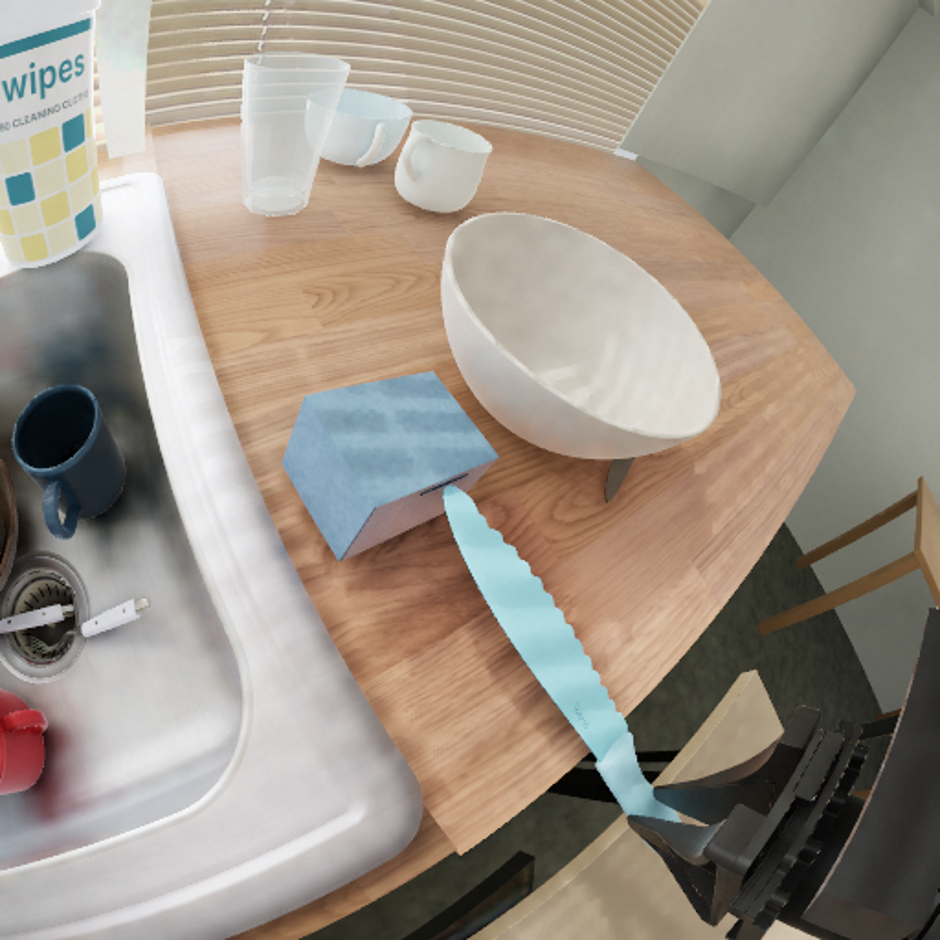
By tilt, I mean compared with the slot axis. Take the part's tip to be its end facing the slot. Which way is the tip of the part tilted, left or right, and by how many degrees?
Right, 5 degrees
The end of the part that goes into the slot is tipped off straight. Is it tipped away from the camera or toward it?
toward
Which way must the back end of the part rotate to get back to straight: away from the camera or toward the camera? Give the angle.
Toward the camera, 14°
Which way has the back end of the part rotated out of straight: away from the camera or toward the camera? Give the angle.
Away from the camera, 14°
